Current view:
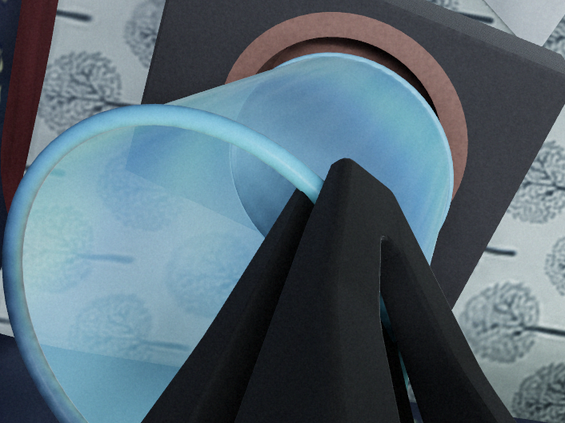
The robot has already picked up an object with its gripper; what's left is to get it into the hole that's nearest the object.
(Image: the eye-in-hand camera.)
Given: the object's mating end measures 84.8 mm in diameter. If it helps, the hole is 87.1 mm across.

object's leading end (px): (335,167)
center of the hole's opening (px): (336,139)
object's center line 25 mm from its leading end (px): (310,193)
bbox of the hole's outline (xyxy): [239, 37, 441, 232]
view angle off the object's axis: 26.9°
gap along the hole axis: 29.7 mm
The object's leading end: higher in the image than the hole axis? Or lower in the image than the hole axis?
higher
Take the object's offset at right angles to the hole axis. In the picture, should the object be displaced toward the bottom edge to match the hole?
Yes
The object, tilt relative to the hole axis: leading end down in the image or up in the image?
down
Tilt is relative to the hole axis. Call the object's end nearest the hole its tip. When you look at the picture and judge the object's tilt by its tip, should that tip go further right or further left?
The tip should go further left.
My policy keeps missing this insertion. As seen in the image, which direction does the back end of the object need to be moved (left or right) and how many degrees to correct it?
Right, 4.4 degrees
